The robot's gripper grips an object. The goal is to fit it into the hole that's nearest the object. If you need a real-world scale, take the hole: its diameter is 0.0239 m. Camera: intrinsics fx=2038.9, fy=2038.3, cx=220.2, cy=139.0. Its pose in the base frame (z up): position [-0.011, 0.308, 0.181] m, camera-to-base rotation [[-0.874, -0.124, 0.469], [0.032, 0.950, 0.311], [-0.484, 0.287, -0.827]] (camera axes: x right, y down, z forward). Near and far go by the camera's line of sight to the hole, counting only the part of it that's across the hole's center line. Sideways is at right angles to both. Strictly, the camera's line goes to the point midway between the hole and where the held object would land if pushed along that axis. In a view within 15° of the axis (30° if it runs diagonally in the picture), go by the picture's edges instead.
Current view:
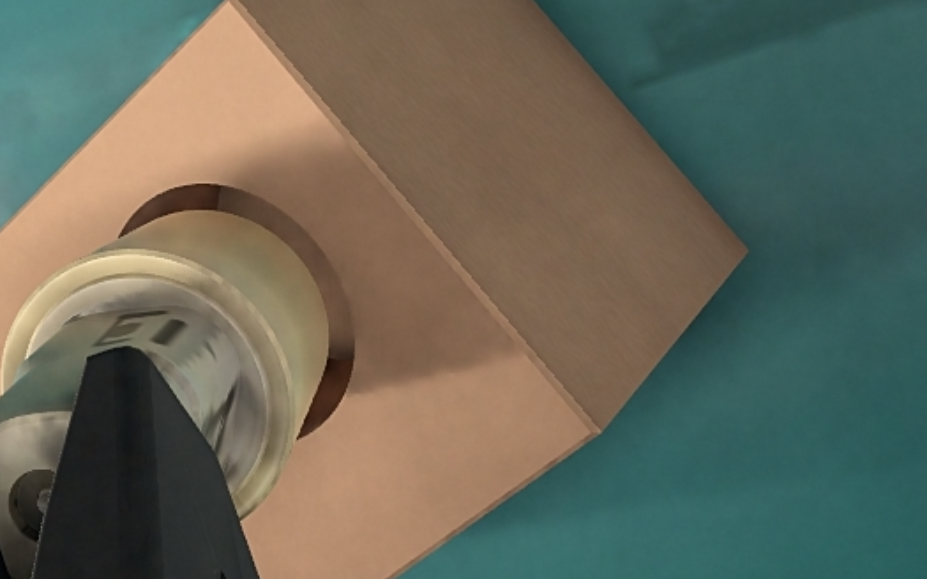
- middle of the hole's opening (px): x=227, y=317
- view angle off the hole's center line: 37 degrees

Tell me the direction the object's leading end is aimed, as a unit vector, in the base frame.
[0.26, 0.13, -0.96]

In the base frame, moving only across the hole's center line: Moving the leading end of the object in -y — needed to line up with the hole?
no

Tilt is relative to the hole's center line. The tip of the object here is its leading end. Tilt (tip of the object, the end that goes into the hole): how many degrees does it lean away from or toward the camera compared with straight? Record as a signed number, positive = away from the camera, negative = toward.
16°

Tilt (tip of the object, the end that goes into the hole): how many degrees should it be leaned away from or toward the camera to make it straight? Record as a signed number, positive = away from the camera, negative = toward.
-16°

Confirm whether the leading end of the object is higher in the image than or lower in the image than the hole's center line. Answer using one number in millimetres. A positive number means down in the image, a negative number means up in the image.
-0.2

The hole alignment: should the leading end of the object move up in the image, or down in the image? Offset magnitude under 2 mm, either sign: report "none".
none

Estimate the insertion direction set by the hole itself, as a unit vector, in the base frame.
[0.00, 0.00, -1.00]

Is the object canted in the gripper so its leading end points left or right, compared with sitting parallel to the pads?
right
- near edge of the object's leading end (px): x=303, y=255
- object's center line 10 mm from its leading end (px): x=178, y=362
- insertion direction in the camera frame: [0.48, -0.29, 0.83]
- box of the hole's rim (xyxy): [108, 184, 354, 447]

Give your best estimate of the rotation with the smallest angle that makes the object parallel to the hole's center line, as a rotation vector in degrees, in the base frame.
[-8, 15, 0]
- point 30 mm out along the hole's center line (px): x=28, y=466

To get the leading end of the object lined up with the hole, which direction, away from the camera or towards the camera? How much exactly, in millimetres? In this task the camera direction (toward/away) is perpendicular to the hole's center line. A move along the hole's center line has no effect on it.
2.1 mm away

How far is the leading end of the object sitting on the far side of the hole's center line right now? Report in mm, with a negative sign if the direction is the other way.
-2.1
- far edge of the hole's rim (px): x=140, y=382
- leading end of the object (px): x=210, y=327
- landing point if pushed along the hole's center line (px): x=242, y=303
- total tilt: 17 degrees
